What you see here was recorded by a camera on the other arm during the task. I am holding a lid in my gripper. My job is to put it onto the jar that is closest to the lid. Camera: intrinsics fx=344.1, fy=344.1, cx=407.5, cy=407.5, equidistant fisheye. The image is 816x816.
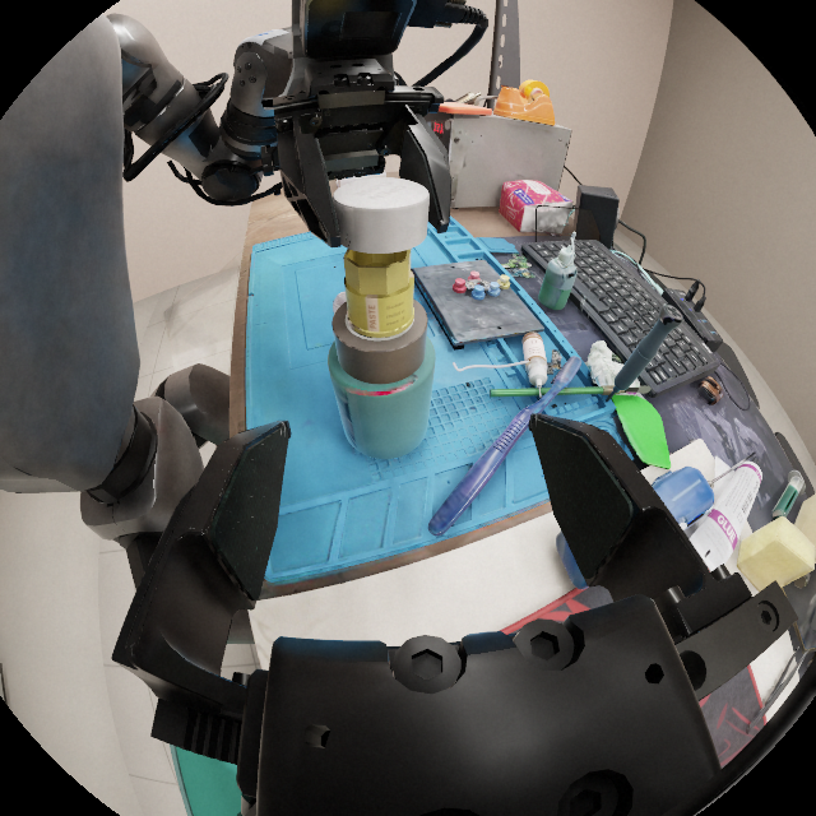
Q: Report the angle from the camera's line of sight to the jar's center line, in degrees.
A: 62
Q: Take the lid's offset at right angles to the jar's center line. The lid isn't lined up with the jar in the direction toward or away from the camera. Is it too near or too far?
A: Too near
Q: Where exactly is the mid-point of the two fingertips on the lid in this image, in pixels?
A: [392, 234]
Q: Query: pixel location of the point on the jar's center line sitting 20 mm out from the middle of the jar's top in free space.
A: [376, 210]
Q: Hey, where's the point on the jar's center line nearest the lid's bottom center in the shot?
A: [376, 218]
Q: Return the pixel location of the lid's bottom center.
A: [381, 231]
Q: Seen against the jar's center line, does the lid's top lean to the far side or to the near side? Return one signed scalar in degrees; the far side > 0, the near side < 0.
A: -2
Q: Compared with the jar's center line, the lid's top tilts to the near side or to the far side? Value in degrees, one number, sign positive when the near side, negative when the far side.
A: 2
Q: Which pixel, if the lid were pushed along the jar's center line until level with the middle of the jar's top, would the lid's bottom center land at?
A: [382, 266]
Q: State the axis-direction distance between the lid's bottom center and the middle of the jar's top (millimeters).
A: 16.2
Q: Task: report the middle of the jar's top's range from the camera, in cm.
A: 15.6 cm
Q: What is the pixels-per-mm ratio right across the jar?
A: 2.3
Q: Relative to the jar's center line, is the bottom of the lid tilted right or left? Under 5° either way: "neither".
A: neither
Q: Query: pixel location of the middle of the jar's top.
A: [377, 251]
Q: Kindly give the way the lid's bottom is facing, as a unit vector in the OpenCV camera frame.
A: [-0.03, 0.56, 0.83]
